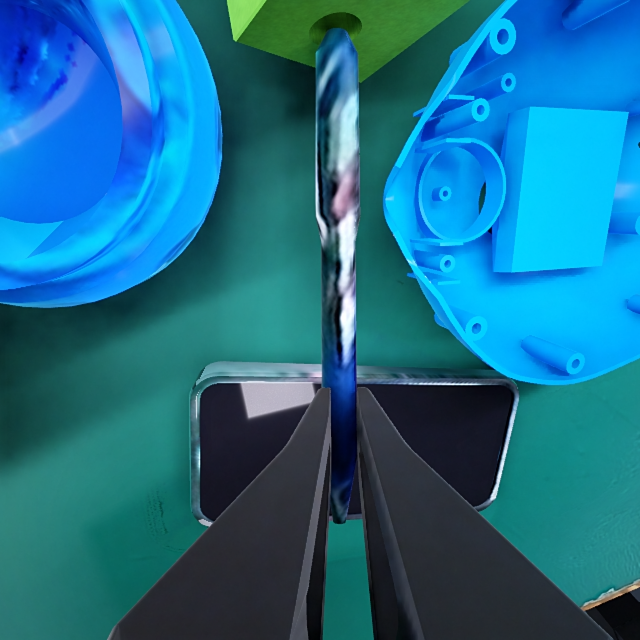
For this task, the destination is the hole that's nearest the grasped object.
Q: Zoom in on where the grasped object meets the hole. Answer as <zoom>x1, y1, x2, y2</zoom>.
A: <zoom>180, 0, 470, 290</zoom>
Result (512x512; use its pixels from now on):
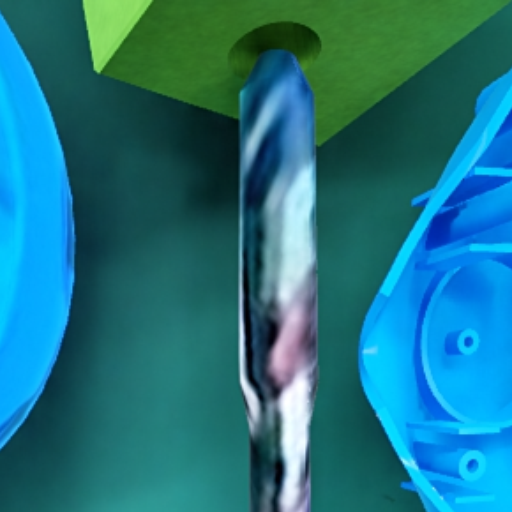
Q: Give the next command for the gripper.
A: Tilt the grasped object's tail end 9° right, pivoting on its leading end. Move the grasped object 1.9 mm farther from the camera. Then push it straight in.
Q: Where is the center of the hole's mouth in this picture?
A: (274, 54)
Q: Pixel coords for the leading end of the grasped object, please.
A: (277, 58)
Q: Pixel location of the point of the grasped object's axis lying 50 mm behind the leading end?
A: (278, 378)
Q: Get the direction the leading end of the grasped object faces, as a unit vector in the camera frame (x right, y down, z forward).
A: [-0.01, -1.00, -0.08]
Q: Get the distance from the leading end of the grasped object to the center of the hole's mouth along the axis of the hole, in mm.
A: 1.9 mm
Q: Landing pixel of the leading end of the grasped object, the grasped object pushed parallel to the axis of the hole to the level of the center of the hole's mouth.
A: (275, 46)
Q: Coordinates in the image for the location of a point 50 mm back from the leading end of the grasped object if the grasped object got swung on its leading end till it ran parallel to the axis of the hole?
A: (324, 373)
